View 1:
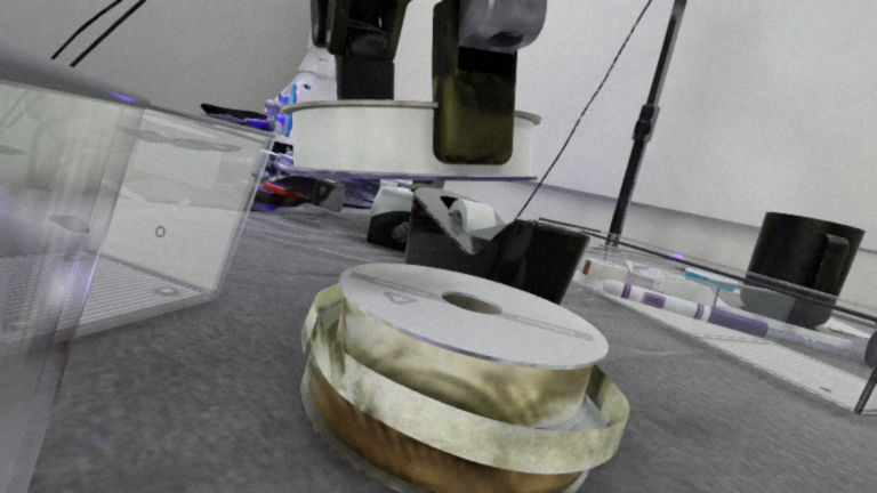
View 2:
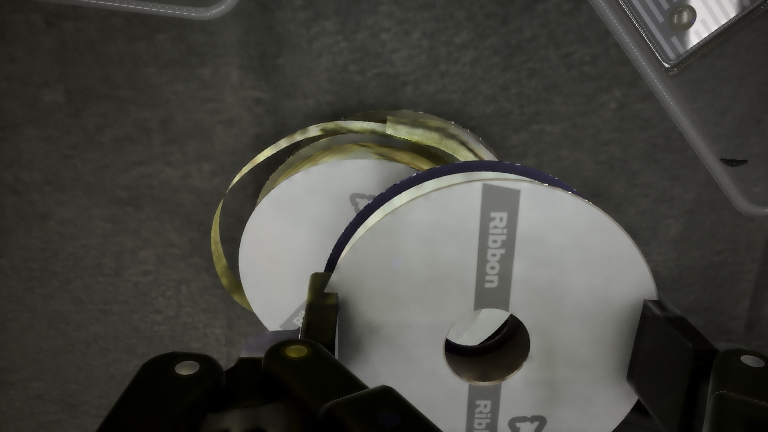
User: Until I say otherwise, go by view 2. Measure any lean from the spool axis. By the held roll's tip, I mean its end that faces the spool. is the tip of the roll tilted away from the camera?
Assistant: yes

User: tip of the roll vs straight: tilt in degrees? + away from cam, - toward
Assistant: +11°

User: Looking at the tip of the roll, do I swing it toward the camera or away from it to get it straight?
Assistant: Toward

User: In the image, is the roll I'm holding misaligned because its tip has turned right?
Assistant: No

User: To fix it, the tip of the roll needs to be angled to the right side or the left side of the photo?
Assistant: It needs to be angled to the right side.

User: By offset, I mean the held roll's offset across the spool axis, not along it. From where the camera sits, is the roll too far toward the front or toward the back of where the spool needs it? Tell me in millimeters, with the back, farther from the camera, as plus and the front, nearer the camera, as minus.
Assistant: -12 mm

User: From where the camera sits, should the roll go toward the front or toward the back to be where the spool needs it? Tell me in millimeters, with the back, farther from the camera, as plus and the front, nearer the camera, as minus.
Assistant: +12 mm

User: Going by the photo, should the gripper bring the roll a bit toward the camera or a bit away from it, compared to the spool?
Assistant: A bit away from the camera, 12 mm.

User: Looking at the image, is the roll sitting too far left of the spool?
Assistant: No

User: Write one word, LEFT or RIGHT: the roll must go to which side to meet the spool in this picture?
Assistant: LEFT
